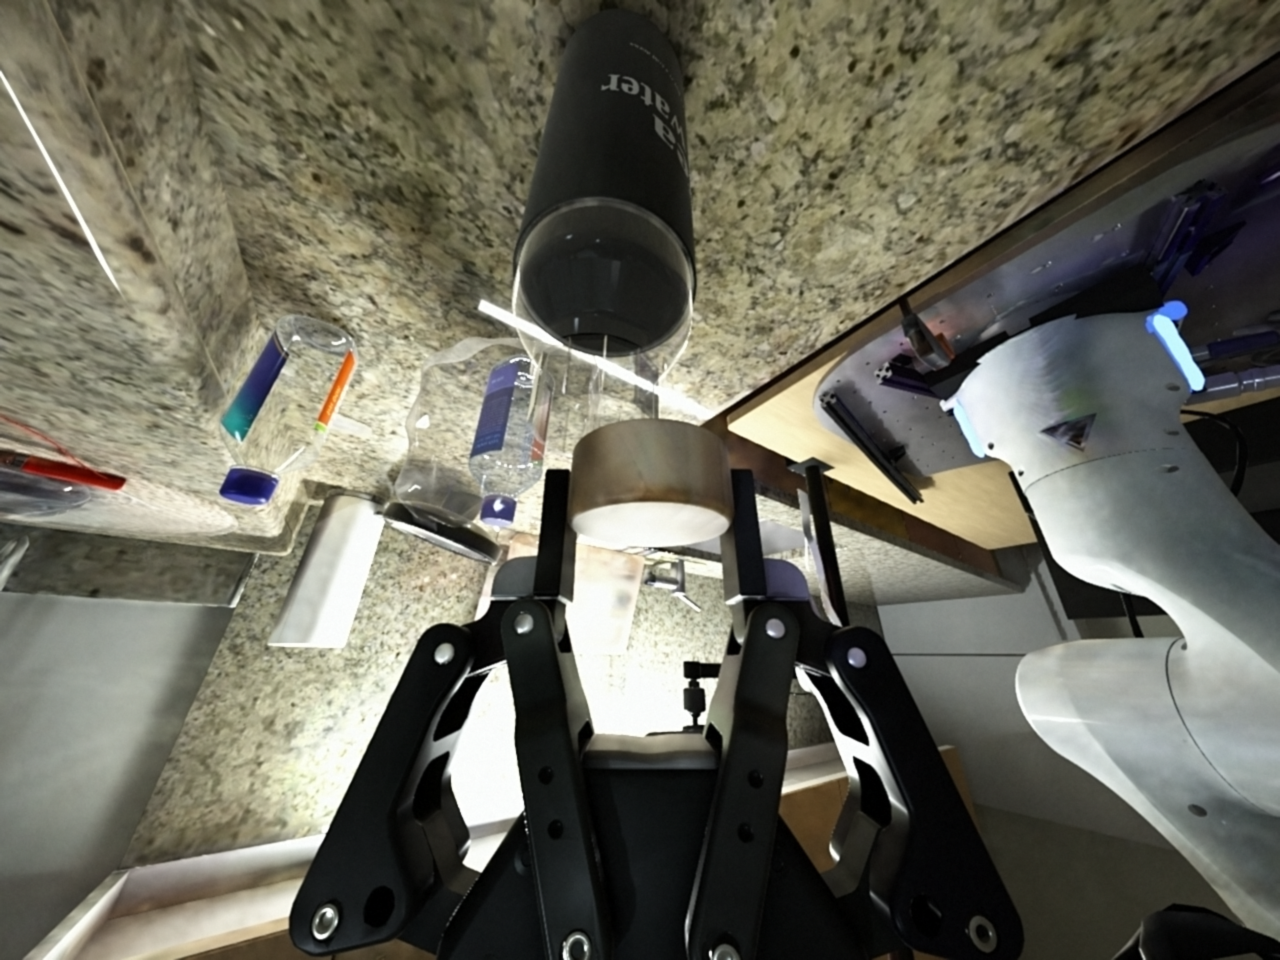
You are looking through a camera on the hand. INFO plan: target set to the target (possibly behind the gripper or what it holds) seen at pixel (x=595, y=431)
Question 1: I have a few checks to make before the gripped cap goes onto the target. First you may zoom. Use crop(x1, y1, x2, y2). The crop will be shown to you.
crop(490, 270, 870, 650)
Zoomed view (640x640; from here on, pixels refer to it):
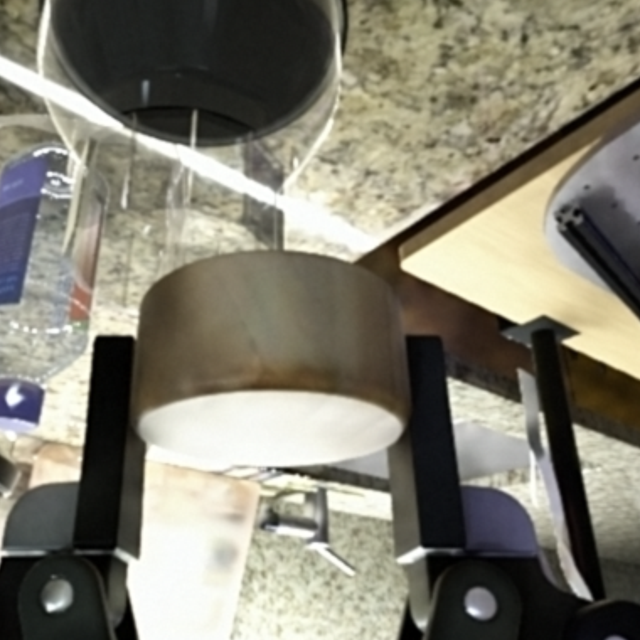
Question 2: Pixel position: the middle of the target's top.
[177, 271]
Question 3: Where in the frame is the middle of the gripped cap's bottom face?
[269, 318]
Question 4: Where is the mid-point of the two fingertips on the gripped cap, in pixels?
[269, 343]
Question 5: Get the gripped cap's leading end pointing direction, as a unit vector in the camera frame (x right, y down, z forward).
[0.01, -0.92, 0.40]
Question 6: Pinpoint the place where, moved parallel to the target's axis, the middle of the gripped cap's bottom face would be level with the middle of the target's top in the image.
[270, 279]
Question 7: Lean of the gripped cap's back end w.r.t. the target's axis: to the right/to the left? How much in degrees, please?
0.7 degrees right
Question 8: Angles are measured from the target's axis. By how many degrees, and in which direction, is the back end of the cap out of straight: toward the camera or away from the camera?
1.6°, away from the camera
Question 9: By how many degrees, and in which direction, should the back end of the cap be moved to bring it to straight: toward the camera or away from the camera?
1.6°, toward the camera
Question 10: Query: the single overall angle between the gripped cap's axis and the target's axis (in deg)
1.7
